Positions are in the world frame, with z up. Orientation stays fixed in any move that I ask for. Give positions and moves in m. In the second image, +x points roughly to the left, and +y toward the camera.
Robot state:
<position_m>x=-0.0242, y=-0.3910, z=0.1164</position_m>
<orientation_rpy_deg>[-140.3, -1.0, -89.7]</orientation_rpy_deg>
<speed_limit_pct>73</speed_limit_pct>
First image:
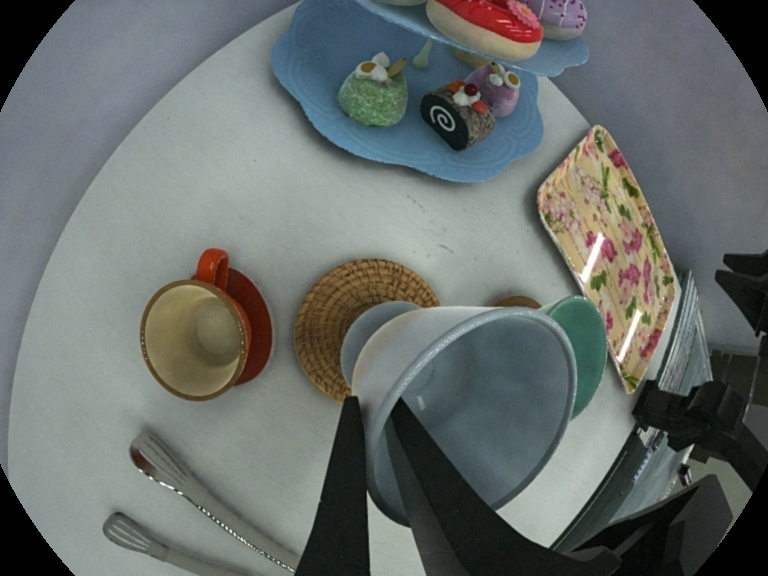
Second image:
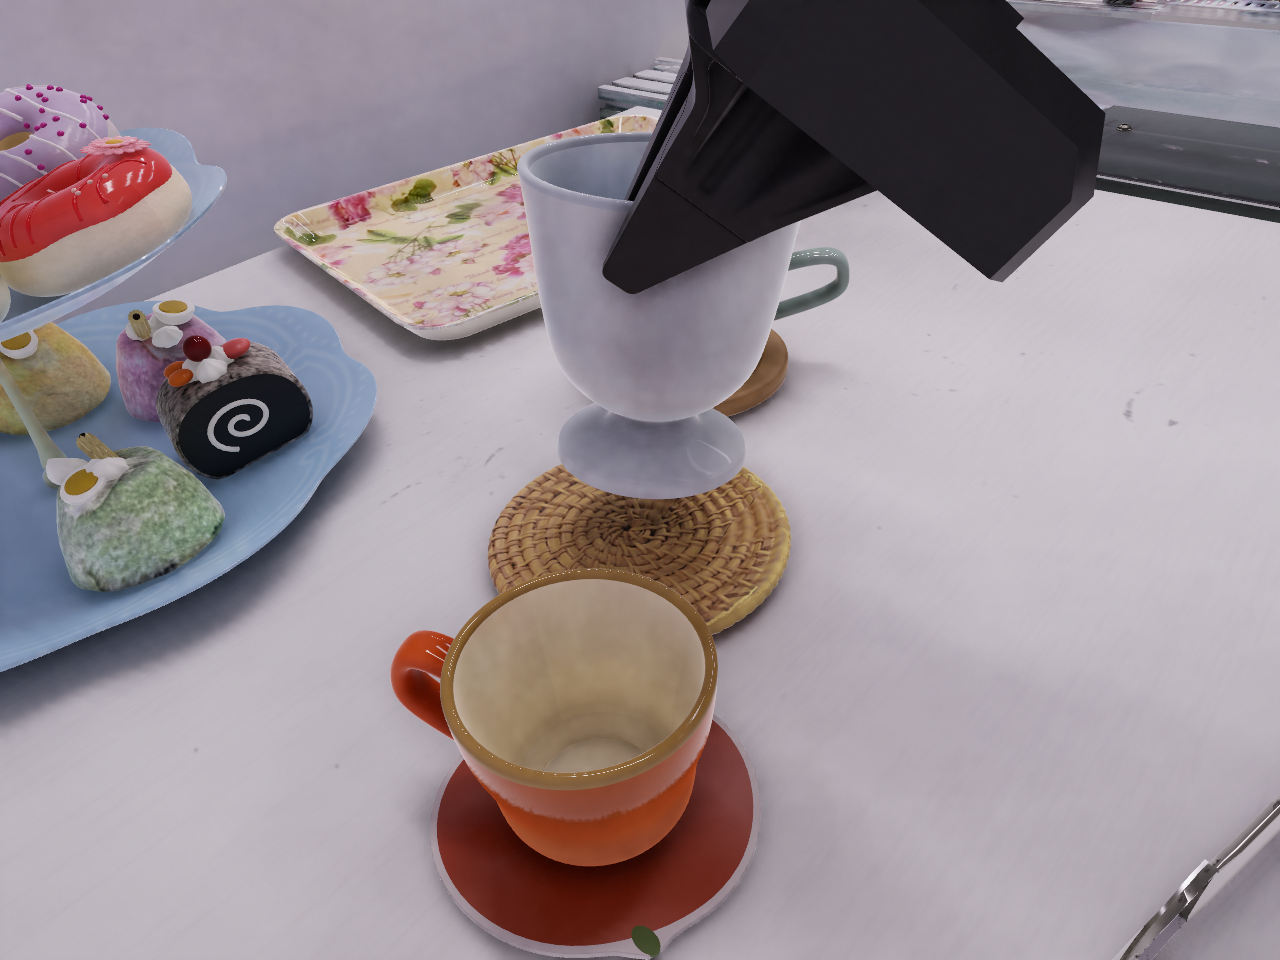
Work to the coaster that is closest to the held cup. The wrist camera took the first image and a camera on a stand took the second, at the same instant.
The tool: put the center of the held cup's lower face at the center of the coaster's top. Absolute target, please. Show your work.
Now at x=-0.0242, y=-0.3910, z=0.1164
Move by x=0.0067, y=0.0064, z=-0.0314
x: -0.0242 + 0.0067 = -0.0175
y: -0.3910 + 0.0064 = -0.3846
z: 0.1164 - 0.0314 = 0.0850
Answer: x=-0.0175, y=-0.3846, z=0.0850
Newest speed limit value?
73%
